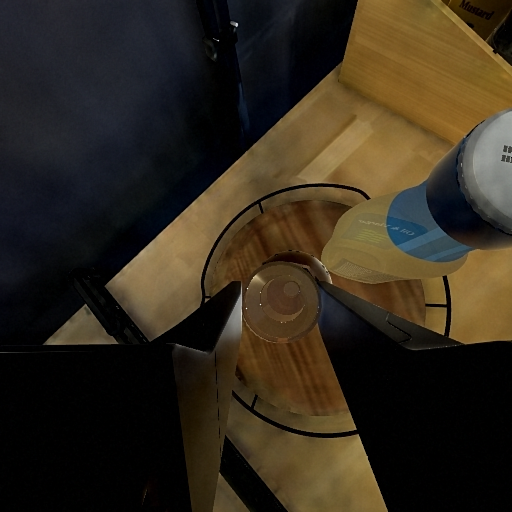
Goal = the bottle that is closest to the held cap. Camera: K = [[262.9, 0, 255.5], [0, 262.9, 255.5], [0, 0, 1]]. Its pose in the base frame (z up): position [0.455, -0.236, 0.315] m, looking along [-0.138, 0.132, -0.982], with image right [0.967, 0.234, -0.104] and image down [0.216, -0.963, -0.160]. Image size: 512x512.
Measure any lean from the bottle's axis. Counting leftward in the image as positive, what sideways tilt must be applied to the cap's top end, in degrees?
8°

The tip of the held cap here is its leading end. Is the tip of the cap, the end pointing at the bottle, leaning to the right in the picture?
No

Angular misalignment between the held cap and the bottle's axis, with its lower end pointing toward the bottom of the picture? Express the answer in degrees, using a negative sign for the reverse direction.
8

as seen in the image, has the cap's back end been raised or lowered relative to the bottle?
it's been raised.

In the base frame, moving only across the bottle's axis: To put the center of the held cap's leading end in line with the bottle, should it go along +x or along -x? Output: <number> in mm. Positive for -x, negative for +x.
-6

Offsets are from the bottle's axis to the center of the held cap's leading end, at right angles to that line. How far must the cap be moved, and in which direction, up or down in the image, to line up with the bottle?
9 mm up

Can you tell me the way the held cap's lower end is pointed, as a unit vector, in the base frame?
[-0.10, -0.17, -0.98]

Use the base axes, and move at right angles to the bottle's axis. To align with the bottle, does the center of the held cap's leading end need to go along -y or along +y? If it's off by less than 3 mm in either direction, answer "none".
+y

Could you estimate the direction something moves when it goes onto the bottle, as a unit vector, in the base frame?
[0.00, 0.00, -1.00]

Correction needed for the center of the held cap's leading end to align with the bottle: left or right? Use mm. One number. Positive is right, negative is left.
8

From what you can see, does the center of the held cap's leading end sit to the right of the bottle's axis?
No

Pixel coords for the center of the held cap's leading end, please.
[277, 305]

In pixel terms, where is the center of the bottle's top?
[294, 286]

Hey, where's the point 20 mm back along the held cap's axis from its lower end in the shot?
[283, 298]

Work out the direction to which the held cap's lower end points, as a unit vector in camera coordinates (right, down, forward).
[-0.03, 0.30, 0.95]

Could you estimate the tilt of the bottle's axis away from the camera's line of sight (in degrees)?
3

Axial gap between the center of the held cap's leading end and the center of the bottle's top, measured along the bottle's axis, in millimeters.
Hard to tell from nearly end-on: roughly 11 to 25 mm. A look from the side would help.

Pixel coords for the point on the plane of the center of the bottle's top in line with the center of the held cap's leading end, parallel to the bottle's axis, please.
[278, 304]
